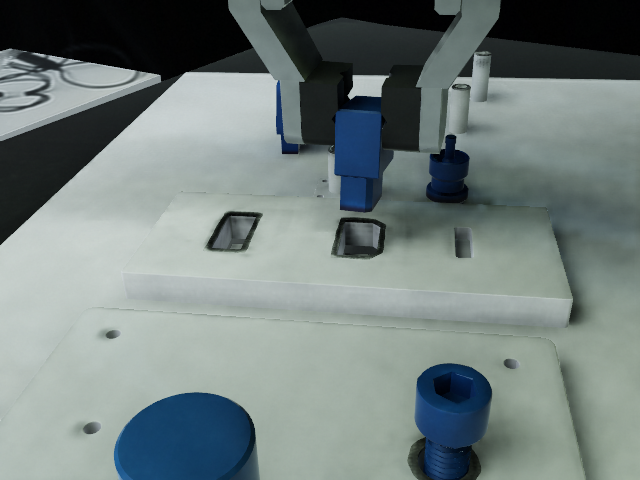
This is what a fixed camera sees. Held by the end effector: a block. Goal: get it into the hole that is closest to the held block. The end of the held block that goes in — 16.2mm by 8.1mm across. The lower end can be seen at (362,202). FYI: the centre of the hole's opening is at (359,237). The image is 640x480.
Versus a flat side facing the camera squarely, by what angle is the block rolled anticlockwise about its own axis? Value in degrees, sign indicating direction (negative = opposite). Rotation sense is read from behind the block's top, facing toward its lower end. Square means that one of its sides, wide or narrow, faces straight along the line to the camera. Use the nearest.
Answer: -12
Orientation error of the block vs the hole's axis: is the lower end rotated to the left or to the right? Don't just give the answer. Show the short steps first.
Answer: Lower end at (362,202)
20 mm back along its center line: (364,128)
If it were straight, that would be at (362,131)
The difference has a component of 2.6 px to the right
At about 3.94 px/mm, that's 2.6 / 3.94 = 0.7 mm
Its top leans asin(0.7 / 20) = 2° that way, so its lower end points to the left
So: left
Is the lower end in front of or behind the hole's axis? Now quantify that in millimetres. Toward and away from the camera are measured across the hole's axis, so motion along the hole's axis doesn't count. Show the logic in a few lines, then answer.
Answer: Lower end at (362,202), hole at (359,237)
Gap along the axis ≈ 14.1 mm
Pushed straight in, it lands at (361,247)
Its miss has a component of 10.0 px toward the viewer
Scale that way ≈ 1.79 px/mm
Offset = 10.0 / 1.79 = 5.6 mm
So: 5.6 mm in front
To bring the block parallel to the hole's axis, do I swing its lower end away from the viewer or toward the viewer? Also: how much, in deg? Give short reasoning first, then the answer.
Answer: If it were straight, the block would be seen about 63° from end-on
It's seen about 71° from end-on
Its top leans 71 - 63 = 8° away from the viewer, so its lower end points toward the viewer
So: 8° away
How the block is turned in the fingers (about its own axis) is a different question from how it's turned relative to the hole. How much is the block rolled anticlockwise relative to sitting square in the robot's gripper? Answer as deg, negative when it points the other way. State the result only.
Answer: -1
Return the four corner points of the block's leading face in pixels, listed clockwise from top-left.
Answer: (354,191), (382,194), (370,213), (339,209)
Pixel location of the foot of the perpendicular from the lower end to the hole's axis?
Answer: (360,192)
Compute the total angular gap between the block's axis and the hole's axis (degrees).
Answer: 9
